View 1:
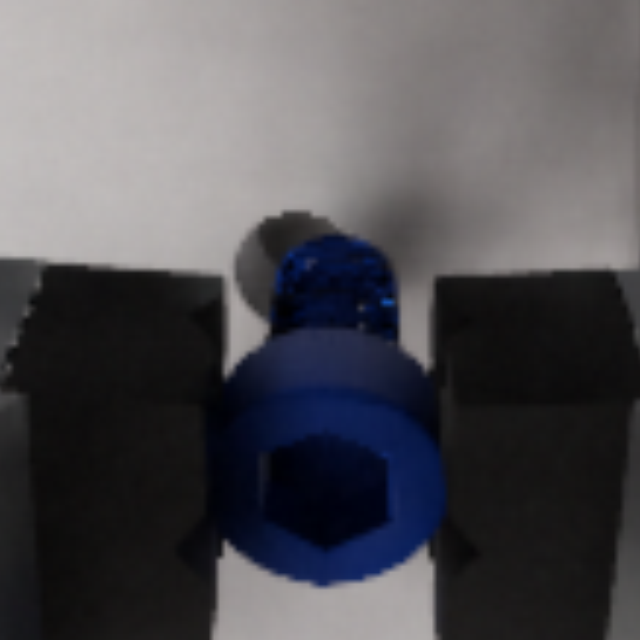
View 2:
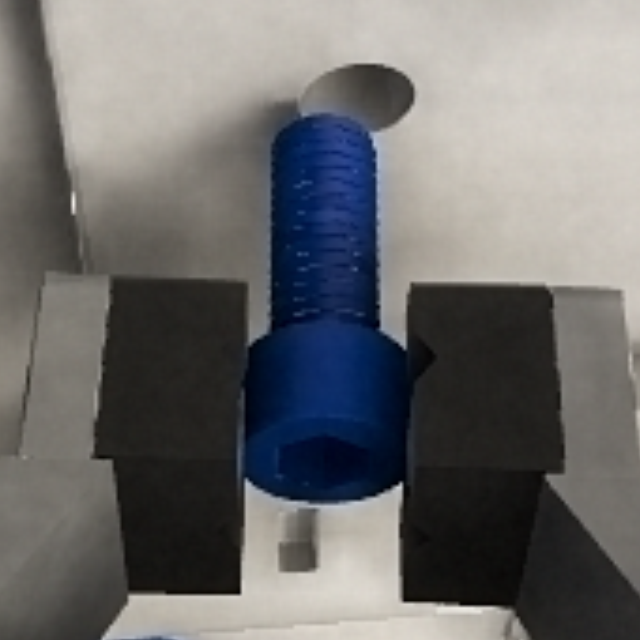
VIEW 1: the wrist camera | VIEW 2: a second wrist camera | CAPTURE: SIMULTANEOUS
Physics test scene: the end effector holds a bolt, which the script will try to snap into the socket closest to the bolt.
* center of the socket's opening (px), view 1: x=299, y=273
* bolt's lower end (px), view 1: x=335, y=285
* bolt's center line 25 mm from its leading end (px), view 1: x=327, y=461
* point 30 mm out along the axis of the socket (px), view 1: x=216, y=467
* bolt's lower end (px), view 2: x=323, y=147
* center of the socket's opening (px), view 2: x=356, y=102
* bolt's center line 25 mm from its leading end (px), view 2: x=325, y=424
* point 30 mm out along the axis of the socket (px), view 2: x=407, y=435
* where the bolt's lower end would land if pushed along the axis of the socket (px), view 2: x=318, y=111
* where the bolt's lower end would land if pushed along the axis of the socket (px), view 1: x=342, y=266
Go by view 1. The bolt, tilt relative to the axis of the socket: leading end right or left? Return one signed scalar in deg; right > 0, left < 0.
-6
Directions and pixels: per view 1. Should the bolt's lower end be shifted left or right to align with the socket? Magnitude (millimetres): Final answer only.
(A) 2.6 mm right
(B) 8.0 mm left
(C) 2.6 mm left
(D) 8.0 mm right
C
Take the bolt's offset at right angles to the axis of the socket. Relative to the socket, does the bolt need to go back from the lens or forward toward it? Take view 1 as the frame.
Back from the lens, 1.6 mm.
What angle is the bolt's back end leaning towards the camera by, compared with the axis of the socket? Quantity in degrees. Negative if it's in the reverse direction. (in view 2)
2
